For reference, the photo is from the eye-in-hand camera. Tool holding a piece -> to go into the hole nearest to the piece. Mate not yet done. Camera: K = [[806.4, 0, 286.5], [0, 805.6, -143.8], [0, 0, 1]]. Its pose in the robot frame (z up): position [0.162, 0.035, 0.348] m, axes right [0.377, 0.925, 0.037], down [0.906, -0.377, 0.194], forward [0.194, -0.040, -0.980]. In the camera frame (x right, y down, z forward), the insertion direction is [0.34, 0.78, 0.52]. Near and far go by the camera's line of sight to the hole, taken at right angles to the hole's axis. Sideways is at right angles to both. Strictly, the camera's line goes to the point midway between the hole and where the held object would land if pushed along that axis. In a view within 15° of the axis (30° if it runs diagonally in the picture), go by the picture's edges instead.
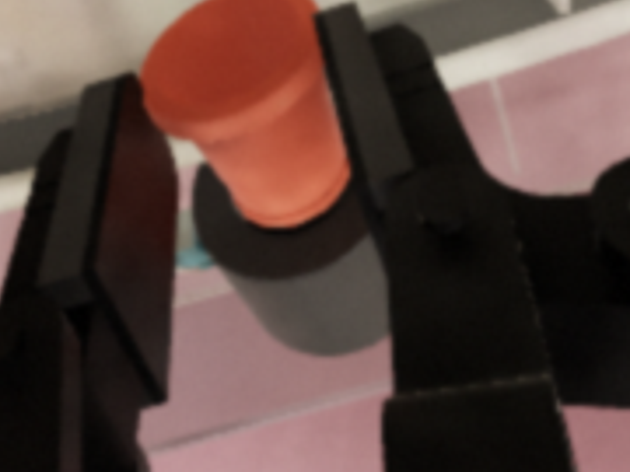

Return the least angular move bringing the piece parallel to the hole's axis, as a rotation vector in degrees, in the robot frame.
[0, 6, 1]
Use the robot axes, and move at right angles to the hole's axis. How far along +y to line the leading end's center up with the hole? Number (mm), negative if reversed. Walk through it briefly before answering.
Move right ≈ 0.4 mm, along [-0.09, 0.97, -0.25]
Move to the far side ≈ 16.9 mm, along [-0.33, -0.26, -0.91]
y: 0.4 × 0.97 + 16.9 × -0.26 = -4.0 mm
=> -4.0
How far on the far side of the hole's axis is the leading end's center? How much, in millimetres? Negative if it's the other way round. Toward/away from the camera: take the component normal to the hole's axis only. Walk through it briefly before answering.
Leading end at (293, 172), hole at (293, 168)
Gap along the axis ≈ 19.6 mm
Pushed straight in, it lands at (329, 235)
Its miss has a component of 75.5 px to the near side
Scale that way ≈ 4.46 px/mm
Offset = 75.5 / 4.46 = 16.9 mm
=> -16.9
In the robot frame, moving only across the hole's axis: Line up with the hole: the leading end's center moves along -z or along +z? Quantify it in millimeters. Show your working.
Move right ≈ 0.4 mm, along [-0.09, 0.97, -0.25]
Move to the far side ≈ 16.9 mm, along [-0.33, -0.26, -0.91]
z: 0.4 × -0.25 + 16.9 × -0.91 = -15.5 mm
=> 15.5 mm -z
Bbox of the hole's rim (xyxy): [229, 111, 358, 234]
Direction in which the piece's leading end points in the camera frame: [0.34, 0.83, 0.43]
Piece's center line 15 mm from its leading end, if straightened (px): (261, 118)
